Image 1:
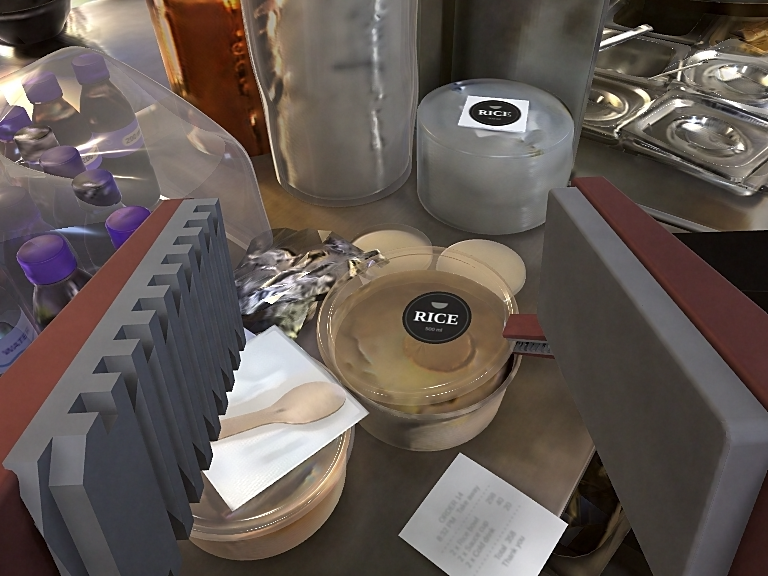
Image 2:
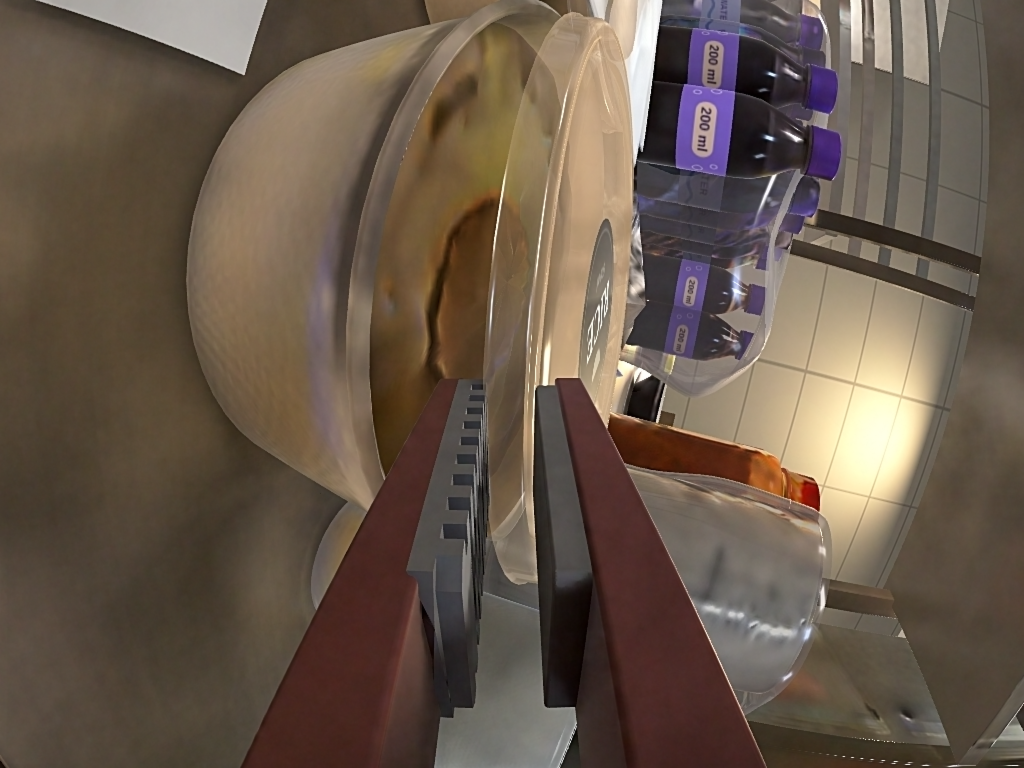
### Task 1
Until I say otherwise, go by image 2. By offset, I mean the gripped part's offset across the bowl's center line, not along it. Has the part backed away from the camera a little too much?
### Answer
Yes
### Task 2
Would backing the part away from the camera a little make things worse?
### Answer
Yes
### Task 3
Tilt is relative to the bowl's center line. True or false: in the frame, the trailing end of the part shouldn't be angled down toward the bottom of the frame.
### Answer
False
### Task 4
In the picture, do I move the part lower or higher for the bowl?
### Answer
Move it higher in the picture.
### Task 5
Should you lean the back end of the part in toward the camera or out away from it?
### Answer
toward
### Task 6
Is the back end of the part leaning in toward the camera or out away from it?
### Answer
away
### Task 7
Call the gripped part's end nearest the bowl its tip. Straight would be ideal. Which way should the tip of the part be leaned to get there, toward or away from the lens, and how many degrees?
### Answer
Away from the lens, 4°
